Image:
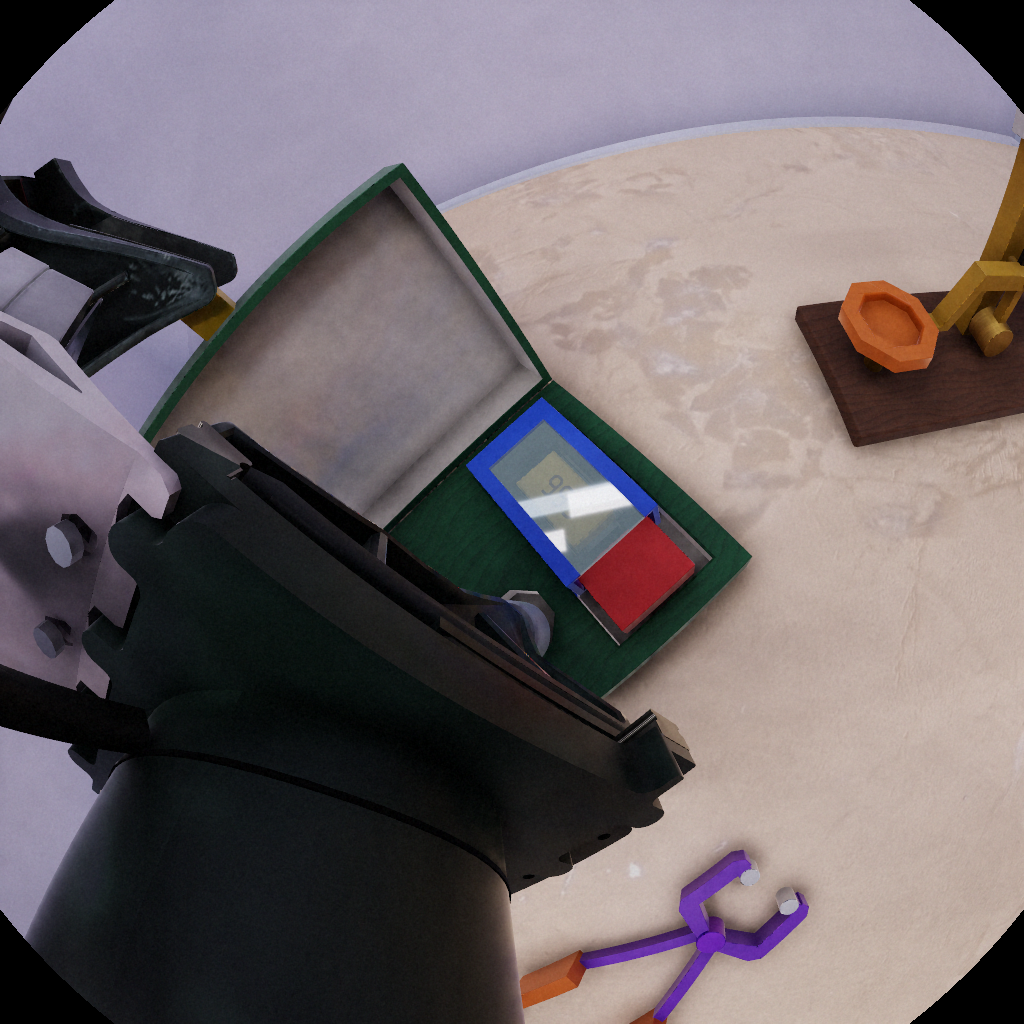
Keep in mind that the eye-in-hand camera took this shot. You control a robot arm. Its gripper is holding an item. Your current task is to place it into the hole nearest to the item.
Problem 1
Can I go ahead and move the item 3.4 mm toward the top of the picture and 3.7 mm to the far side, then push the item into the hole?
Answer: Not yet. Swing the item's back end 7° toward the top of the picture and 5° to the near side, pivoting on its leading end. Then make that move, and guide it straight in.
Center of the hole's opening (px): (518, 625)
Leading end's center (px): (521, 634)
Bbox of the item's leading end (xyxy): [492, 602, 551, 666]
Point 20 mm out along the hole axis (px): (499, 619)
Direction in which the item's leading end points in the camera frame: [0.47, 0.23, 0.85]
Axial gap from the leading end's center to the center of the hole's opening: 4.3 mm
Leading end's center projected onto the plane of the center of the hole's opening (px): (524, 635)
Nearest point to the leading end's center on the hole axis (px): (514, 624)
